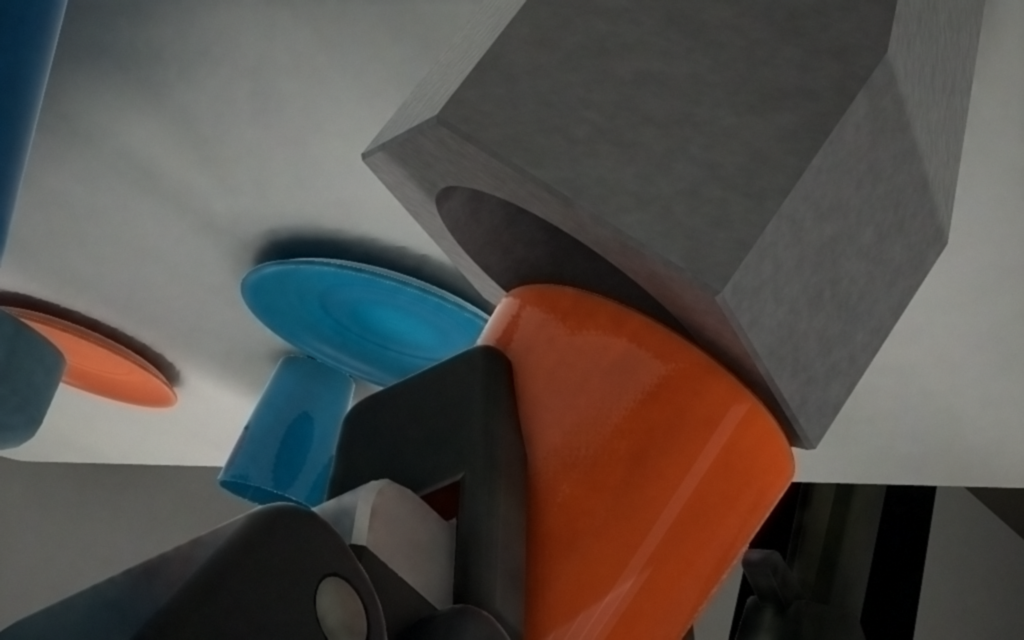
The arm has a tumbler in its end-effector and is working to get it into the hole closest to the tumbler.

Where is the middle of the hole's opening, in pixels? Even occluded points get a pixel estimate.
[573, 297]

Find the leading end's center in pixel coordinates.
[640, 394]

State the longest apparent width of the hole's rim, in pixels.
344

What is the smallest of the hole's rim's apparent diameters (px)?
88

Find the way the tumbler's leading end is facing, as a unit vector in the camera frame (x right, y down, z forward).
[0.54, -0.76, 0.37]

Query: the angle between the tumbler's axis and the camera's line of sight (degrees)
68

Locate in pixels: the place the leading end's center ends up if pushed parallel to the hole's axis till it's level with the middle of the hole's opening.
[660, 364]

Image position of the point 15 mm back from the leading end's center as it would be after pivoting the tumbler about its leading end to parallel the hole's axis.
[570, 495]

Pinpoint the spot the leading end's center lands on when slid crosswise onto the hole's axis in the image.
[551, 327]

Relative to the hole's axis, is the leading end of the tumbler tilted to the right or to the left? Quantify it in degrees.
1° left

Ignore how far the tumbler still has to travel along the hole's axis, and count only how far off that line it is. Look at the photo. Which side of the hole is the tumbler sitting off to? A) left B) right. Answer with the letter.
B

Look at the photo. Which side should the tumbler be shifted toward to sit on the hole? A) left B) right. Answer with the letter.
A

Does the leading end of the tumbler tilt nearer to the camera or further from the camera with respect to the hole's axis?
further

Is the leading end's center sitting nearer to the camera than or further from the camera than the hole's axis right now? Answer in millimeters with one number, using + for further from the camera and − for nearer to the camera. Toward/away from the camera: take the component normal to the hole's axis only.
2.1
